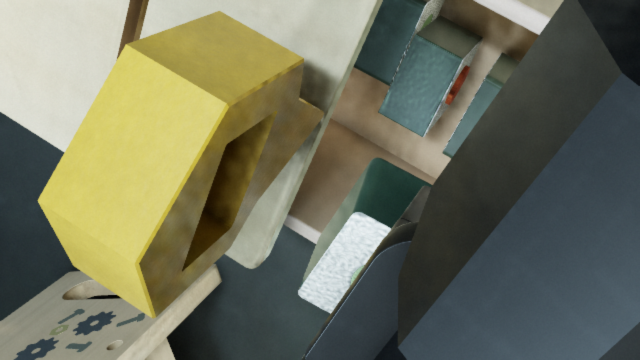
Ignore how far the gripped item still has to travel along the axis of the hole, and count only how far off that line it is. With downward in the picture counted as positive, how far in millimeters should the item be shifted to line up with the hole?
+6 mm

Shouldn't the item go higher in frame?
No

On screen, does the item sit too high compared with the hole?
Yes

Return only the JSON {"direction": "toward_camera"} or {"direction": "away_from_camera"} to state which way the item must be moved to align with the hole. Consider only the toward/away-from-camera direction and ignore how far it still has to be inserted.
{"direction": "toward_camera"}

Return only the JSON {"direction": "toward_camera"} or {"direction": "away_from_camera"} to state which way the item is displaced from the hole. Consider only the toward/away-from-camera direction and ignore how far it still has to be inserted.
{"direction": "away_from_camera"}

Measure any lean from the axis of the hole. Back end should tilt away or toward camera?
toward

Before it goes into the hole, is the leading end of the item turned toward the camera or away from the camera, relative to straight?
toward

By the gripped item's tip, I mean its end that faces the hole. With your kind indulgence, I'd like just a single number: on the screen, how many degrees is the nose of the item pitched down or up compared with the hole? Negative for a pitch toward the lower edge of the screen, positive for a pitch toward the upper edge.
-4°

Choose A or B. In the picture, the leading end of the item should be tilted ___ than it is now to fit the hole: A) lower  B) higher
B

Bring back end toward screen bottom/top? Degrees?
Toward screen bottom, 4°
